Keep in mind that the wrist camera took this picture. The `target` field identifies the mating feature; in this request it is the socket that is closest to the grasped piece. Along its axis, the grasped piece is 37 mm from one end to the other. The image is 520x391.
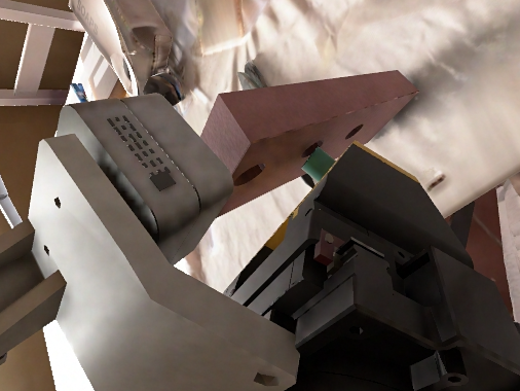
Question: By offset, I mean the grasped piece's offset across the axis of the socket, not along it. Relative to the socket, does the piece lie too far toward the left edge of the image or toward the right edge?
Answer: It lies too far toward the left edge.
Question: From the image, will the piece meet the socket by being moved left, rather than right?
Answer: No
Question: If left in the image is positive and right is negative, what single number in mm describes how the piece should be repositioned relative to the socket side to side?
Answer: -4 mm
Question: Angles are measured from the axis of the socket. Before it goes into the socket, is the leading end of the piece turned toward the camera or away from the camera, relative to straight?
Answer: toward
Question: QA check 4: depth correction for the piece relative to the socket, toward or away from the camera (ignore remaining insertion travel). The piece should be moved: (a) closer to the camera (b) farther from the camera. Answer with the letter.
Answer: b
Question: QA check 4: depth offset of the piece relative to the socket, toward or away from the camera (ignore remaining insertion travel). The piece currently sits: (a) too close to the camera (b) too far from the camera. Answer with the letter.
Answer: a
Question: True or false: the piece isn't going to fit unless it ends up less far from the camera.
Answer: False
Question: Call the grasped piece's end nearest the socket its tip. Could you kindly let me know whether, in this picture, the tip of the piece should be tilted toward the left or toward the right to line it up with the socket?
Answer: The tip should be tilted toward the right.
